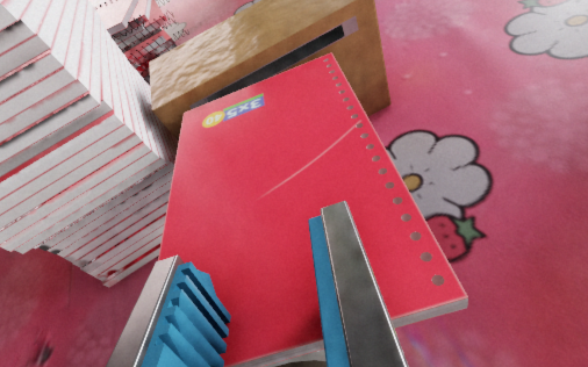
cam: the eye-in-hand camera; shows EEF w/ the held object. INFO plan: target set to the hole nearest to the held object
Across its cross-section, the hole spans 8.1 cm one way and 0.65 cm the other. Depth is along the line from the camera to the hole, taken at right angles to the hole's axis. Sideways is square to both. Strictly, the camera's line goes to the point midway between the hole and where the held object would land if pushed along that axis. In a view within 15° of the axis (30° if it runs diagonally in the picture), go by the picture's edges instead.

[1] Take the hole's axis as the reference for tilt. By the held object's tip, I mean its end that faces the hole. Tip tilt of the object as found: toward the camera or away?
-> As found, the tip is tilted 5° away from the camera.
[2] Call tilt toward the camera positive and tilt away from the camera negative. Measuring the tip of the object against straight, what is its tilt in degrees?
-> -5°
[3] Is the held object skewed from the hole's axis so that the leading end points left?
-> No
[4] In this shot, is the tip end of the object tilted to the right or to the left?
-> It's tilted to the right.
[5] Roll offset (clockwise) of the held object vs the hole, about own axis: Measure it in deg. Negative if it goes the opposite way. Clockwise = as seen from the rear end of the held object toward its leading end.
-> 2
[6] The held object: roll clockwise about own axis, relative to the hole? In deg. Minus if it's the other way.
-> 2
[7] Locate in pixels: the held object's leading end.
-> [257, 88]
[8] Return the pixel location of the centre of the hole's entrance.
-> [274, 67]
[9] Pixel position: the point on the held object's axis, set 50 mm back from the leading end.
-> [265, 148]
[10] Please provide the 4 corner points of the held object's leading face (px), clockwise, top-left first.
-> [183, 112], [331, 52], [334, 63], [189, 121]
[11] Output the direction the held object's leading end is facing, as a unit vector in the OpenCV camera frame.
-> [-0.15, -0.70, 0.70]
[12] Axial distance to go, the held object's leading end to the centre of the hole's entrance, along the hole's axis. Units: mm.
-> 10.6 mm
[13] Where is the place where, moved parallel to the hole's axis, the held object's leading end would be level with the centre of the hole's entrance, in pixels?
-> [252, 79]
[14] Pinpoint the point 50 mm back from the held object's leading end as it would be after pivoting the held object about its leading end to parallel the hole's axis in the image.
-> [288, 145]
